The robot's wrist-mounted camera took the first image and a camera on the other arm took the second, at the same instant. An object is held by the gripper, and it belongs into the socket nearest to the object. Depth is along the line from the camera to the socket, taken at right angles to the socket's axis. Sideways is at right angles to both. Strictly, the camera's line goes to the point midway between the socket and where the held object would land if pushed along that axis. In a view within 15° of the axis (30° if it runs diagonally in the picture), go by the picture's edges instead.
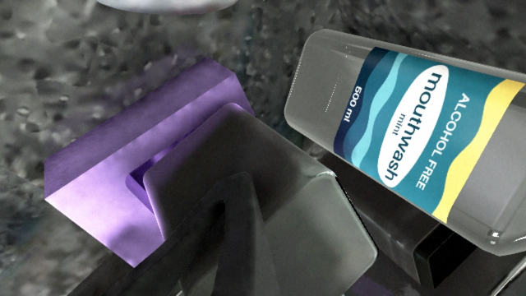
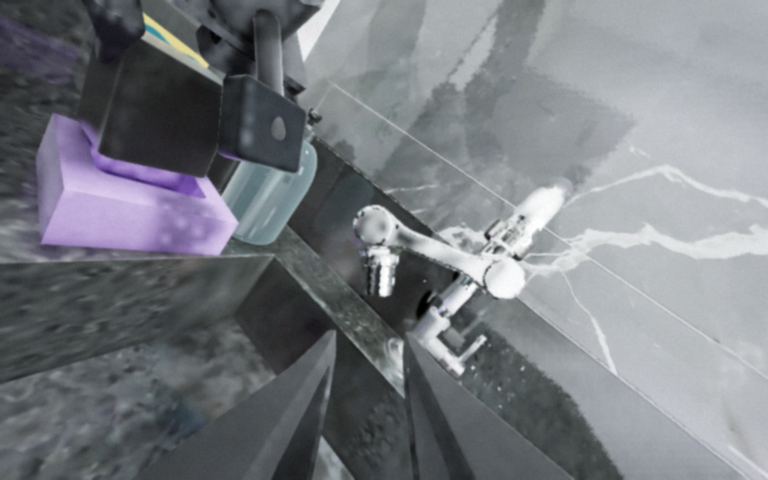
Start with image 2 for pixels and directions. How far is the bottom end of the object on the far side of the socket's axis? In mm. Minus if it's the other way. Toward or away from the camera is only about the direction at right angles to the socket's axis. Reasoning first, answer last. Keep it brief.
Image 2: leading end at x=147, y=150, socket at x=151, y=168
Image 1: leading end at x=221, y=175, socket at x=201, y=182
Let g be the gap along the axis, d the offset away from image 2's camera, and s the offset to the right in image 2
s ≈ -7.2 mm
In image 2 it looks 13.4 mm out along the axis: 0.93 g + 0.38 d = 13.4
In image 1 it looks 11.6 mm across the axis (right is positive): 0.97 d - 0.26 s = 11.6
Solving: g = 10.3 mm, d = 10.0 mm
Final answer: +10.0

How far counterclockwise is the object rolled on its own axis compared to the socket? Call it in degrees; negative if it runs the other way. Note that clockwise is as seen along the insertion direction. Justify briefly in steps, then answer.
Across its leading end, its midline runs from x=85, y=134 to x=192, y=162
Matched to the socket, that would run from x=84, y=131 to x=194, y=164
So it's rolled about 7° counterclockwise
Final answer: +7

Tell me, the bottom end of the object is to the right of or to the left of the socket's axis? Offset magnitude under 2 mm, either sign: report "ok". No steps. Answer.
left

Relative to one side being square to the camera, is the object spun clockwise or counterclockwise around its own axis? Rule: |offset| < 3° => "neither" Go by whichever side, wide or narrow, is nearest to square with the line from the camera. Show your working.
Across its leading end, its midline runs from x=85, y=134 to x=192, y=162
Square to the camera, that would run from x=85, y=127 to x=195, y=167
So it's rolled about 21° counterclockwise
Final answer: counterclockwise

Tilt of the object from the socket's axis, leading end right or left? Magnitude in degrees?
5° right

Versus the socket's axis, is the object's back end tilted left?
yes

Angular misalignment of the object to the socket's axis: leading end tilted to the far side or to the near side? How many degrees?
2° to the far side
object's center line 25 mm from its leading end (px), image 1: x=238, y=196
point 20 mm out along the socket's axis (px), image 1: x=214, y=200
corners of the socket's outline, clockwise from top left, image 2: x=85, y=130, x=187, y=166, x=208, y=200, x=96, y=171
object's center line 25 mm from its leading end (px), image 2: x=156, y=124
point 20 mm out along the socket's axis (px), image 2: x=161, y=149
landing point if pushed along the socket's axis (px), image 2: x=142, y=160
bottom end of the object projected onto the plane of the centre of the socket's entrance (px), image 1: x=214, y=166
